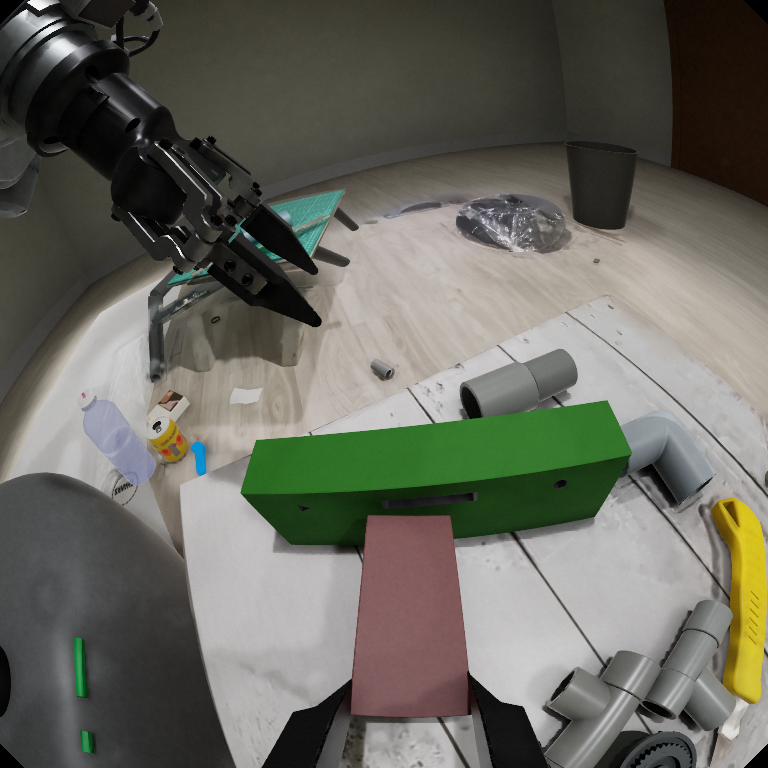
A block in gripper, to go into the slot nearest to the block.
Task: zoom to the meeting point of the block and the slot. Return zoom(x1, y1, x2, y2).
zoom(310, 410, 660, 760)
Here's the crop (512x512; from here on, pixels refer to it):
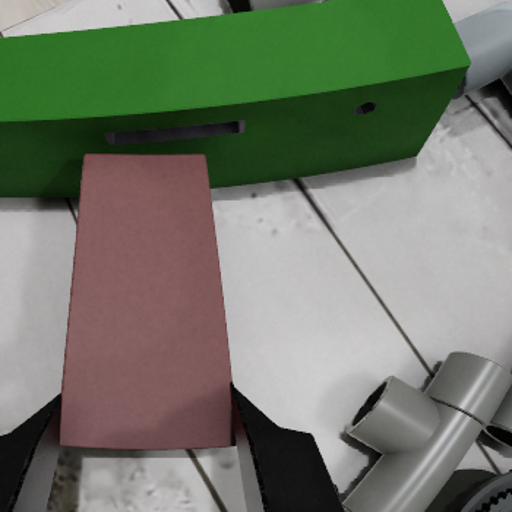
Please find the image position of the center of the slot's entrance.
[175, 133]
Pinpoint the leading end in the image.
[144, 159]
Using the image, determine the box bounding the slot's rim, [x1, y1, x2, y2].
[109, 120, 239, 144]
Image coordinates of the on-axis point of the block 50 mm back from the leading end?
[146, 321]
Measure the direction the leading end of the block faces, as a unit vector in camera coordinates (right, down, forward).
[0.02, -0.62, 0.78]
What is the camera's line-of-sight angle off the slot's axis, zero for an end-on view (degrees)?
62°
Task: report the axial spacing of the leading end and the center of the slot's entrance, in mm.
5.7 mm
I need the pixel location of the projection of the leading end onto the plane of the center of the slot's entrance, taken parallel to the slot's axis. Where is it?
[144, 142]
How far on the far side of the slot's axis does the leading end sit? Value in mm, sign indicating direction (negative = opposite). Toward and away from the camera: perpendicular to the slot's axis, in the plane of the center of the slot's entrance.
4.9
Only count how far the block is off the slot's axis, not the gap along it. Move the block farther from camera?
No
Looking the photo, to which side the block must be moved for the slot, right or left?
Right
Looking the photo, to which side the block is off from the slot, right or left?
Left
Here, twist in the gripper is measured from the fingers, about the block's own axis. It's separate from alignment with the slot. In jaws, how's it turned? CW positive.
+7°
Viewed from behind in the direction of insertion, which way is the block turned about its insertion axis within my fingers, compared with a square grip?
Clockwise
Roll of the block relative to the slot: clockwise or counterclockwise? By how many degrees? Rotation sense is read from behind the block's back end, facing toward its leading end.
Clockwise, 12°
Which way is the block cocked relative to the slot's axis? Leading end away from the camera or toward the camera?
Away
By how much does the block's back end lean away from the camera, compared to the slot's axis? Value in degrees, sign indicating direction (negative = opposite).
-5
